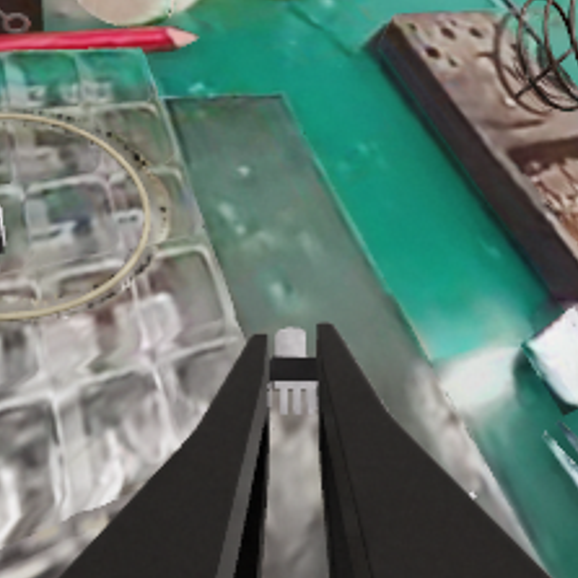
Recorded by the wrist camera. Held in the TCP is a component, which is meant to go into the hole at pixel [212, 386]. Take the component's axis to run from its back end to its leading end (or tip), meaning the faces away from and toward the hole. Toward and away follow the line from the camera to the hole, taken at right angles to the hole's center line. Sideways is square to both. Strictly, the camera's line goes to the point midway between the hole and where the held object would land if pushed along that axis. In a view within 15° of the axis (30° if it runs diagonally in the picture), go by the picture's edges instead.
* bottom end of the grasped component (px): (286, 378)
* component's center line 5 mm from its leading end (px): (291, 373)
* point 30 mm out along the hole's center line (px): (246, 321)
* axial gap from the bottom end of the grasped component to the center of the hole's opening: 3.8 mm
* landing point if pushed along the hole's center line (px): (281, 385)
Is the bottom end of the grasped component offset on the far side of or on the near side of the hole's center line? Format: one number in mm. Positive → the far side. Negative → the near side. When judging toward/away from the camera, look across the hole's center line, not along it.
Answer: 8.6
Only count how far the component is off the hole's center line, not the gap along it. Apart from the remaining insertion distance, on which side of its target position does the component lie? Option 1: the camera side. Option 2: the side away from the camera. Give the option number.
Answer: 2
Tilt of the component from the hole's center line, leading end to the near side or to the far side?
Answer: far side
